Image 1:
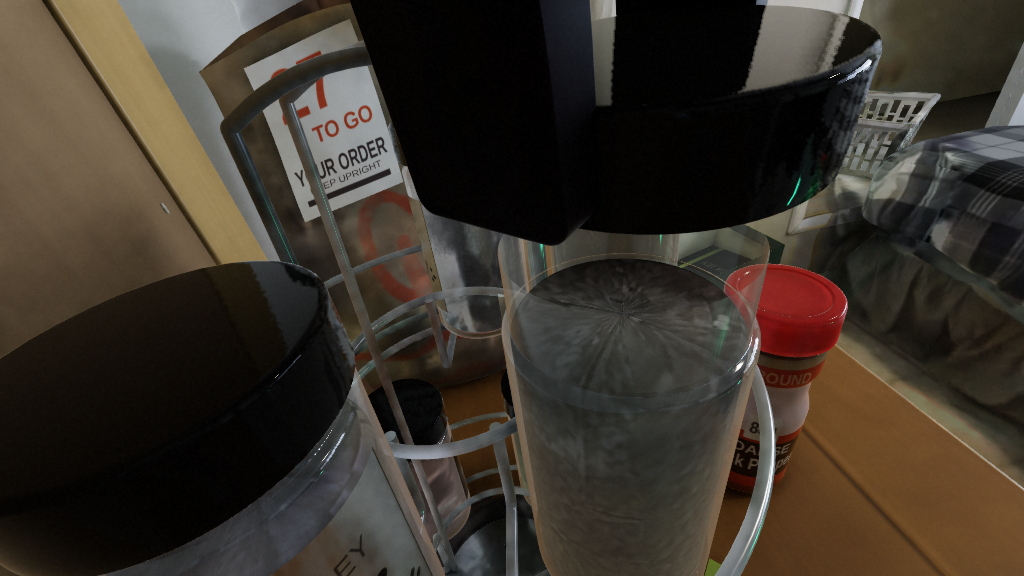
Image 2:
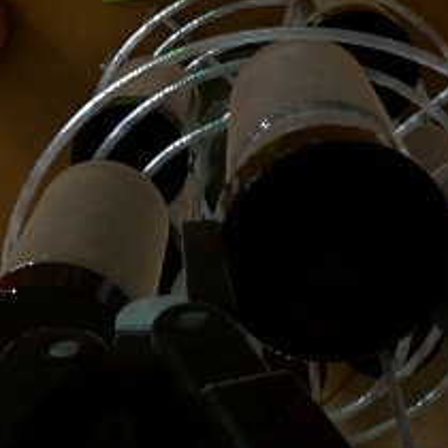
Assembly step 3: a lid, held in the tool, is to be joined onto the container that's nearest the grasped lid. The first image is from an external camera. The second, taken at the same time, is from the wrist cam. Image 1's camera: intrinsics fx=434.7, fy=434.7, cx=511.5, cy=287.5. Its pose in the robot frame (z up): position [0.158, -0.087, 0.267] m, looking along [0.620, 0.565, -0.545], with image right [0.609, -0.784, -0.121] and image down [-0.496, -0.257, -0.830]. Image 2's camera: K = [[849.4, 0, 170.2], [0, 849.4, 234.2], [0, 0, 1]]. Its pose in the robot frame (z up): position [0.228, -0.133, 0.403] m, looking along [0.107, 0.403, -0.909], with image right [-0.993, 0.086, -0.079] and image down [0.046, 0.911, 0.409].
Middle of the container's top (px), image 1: (622, 310)
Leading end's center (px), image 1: (646, 145)
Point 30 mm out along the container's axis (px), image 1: (626, 134)
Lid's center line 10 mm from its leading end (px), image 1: (650, 66)
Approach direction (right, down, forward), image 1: [0.12, 0.83, 0.55]
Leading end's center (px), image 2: (324, 234)
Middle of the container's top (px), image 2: (319, 193)
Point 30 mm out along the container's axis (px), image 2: (331, 249)
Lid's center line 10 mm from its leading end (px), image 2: (334, 253)
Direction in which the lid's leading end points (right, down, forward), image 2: [-0.02, -0.36, 0.93]
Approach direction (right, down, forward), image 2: [0.08, -0.41, 0.91]
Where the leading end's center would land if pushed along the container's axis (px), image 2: (313, 183)
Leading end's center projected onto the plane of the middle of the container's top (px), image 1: (638, 310)
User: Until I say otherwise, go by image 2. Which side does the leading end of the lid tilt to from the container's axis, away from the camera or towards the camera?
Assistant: Away
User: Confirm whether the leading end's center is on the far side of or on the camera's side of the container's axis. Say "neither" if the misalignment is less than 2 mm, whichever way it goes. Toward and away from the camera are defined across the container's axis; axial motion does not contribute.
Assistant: Camera's side
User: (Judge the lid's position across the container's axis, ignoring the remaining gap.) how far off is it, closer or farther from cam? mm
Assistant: closer, 2.6 mm
